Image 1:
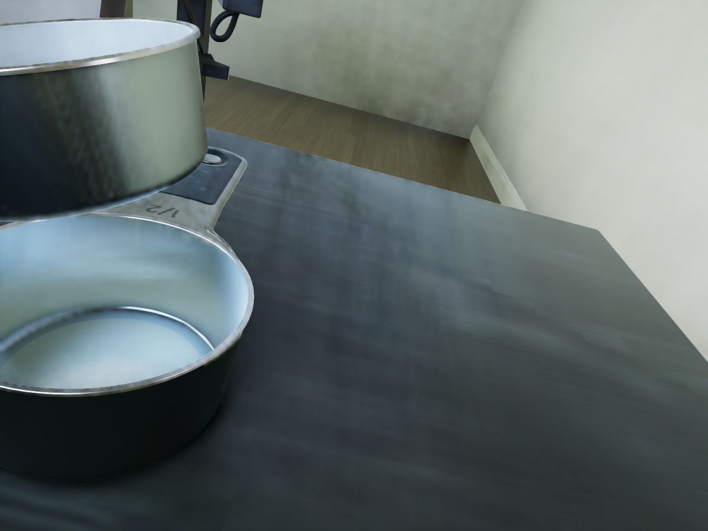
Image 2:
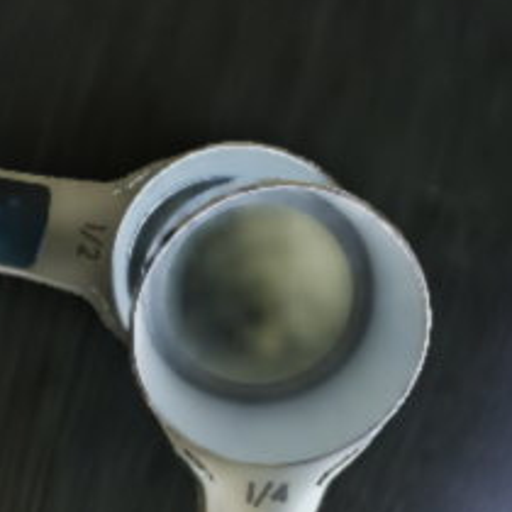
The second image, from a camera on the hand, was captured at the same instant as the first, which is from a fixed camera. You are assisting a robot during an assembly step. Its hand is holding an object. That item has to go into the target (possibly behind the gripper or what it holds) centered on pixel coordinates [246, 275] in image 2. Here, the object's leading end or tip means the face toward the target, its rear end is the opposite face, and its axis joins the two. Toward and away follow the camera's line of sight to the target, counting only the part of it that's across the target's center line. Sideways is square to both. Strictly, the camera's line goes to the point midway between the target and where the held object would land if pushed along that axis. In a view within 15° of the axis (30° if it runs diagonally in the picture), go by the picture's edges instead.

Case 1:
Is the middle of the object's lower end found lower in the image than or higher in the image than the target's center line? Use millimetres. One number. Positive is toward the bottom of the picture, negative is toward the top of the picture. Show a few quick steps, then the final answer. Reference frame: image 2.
Leading end at (260, 296), target at (246, 275)
Gap along the axis ≈ 28.5 mm
Pushed straight in, it lands at (237, 291)
Its miss has a component of 15.9 px toward the bottom of the picture
Scale that way ≈ 3.74 px/mm
Offset = 15.9 / 3.74 = 4.3 mm
=> 4.3

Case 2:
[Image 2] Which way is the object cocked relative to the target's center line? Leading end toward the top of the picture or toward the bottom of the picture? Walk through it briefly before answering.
Leading end at (260, 296)
20 mm back along its center line: (279, 326)
If it were straight, that would be at (282, 300)
The difference has a component of 26.3 px toward the bottom of the picture
At about 5.11 px/mm, that's 26.3 / 5.11 = 5.1 mm
Its rear end leans asin(5.1 / 20) = 15° that way, so its leading end points toward the top of the picture
=> Up

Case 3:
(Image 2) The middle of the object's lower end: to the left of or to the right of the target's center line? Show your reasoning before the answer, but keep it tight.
Leading end at (260, 296), target at (246, 275)
Gap along the axis ≈ 28.5 mm
Pushed straight in, it lands at (237, 291)
Its miss has a component of 8.6 px left
Scale that way ≈ 3.73 px/mm
Offset = 8.6 / 3.73 = 2.3 mm
=> Left

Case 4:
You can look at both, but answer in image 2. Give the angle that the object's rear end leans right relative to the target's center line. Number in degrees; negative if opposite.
0
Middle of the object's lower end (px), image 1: (83, 166)
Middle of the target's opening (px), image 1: (104, 281)
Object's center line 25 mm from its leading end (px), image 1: (40, 42)
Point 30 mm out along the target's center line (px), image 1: (102, 167)
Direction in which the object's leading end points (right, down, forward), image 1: [0.02, 0.83, 0.55]
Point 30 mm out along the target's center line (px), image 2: (272, 277)
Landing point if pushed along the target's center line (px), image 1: (87, 274)
